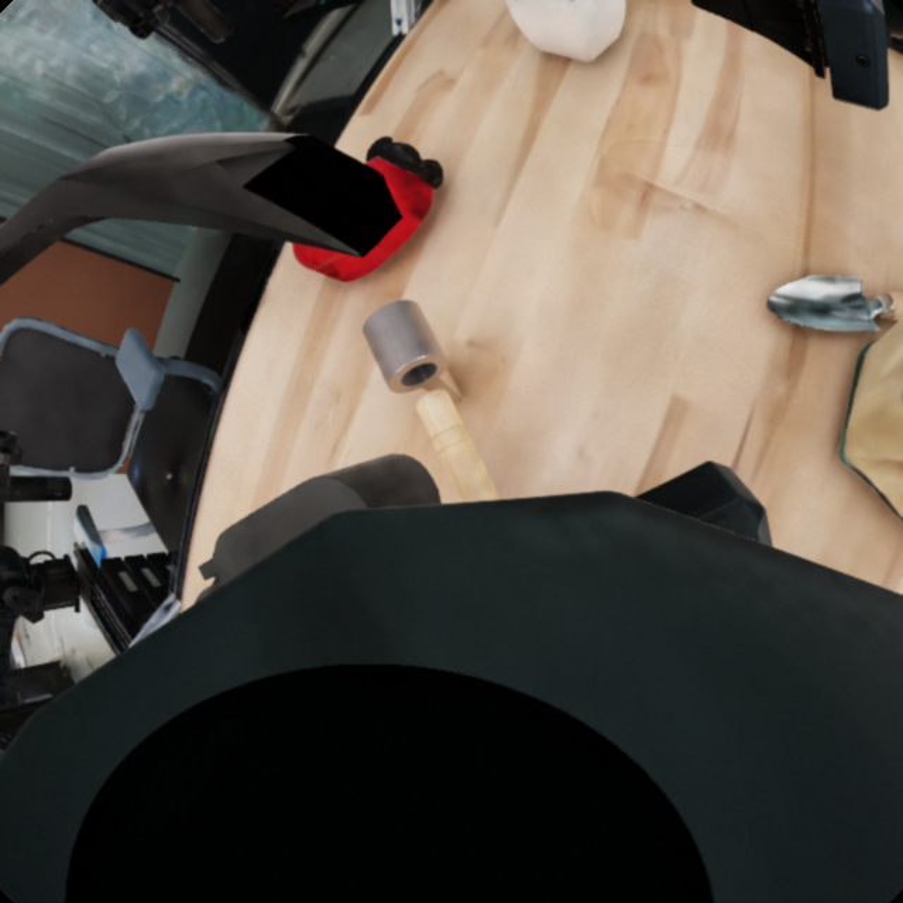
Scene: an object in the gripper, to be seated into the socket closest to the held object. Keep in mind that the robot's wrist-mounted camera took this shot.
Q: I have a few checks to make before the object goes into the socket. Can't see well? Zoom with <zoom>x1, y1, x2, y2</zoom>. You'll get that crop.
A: <zoom>340, 290, 530, 480</zoom>
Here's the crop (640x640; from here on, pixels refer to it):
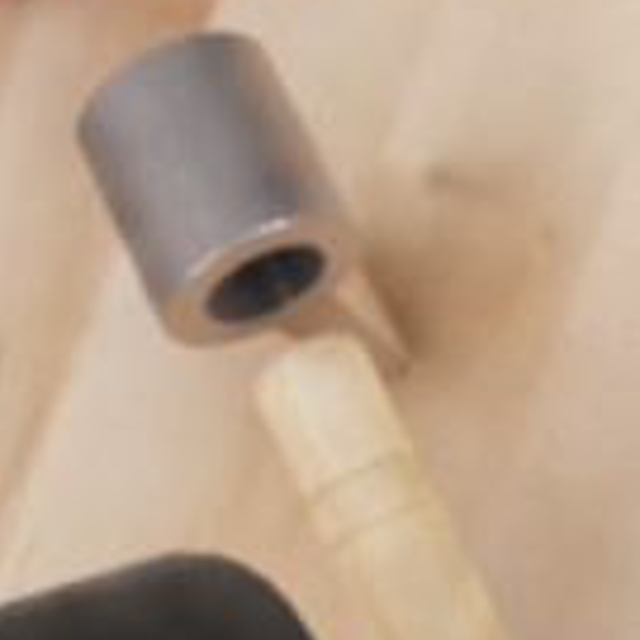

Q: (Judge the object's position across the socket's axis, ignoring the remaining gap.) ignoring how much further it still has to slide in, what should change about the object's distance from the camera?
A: make it closer

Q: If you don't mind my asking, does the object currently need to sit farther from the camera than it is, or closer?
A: closer

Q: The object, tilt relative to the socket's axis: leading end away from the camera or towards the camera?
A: towards

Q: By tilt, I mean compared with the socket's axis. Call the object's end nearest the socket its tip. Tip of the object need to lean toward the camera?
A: No
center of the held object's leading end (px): (297,348)
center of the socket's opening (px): (265,285)
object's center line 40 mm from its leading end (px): (425,605)
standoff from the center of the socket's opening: 5.2 mm
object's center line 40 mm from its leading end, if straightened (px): (423,601)
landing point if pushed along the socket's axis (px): (282,318)
